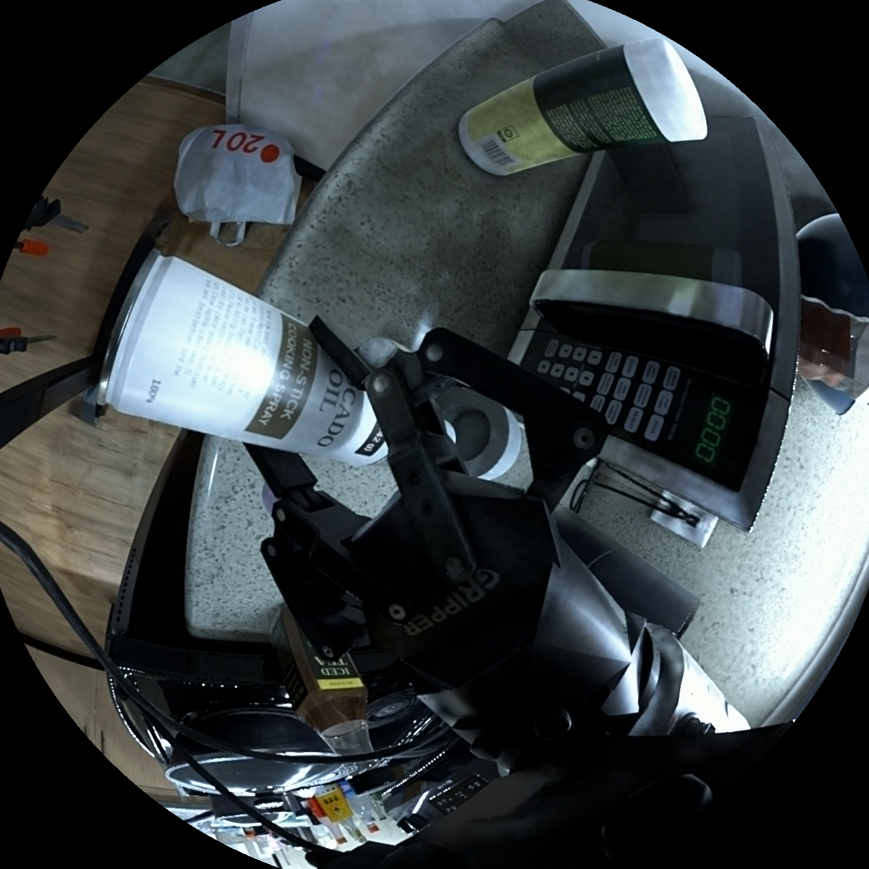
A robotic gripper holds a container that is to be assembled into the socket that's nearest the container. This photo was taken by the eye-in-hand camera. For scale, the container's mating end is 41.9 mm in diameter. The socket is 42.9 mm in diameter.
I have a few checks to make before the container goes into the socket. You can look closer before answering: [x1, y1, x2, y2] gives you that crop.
[270, 260, 560, 550]
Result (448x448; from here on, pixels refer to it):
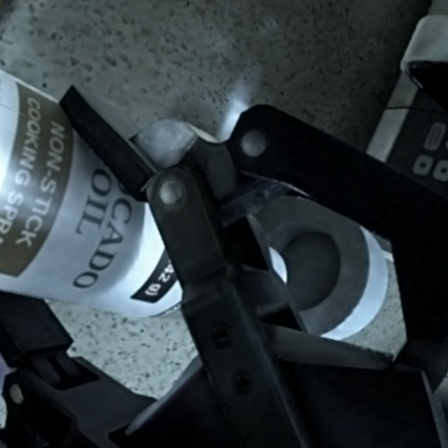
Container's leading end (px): (257, 279)
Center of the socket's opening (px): (295, 265)
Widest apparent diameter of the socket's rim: 92 px
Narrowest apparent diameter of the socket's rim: 85 px
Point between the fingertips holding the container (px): (22, 180)
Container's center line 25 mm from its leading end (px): (227, 268)
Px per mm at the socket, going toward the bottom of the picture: 2.2
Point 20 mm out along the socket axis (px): (279, 258)
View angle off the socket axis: 22°
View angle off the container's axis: 32°
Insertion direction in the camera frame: [0.42, 0.14, 0.89]
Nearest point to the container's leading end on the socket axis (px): (289, 262)
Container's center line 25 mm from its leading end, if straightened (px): (232, 271)
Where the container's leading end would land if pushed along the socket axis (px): (265, 281)
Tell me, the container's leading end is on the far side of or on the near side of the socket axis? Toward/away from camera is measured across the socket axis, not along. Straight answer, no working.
Far side
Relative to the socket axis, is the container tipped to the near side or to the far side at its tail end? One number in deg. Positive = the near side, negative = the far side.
-7
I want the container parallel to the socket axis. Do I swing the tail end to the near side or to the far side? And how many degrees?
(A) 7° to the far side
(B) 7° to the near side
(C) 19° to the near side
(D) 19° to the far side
B
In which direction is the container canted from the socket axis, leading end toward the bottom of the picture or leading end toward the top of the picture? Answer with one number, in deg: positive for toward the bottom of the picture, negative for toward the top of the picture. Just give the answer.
+1
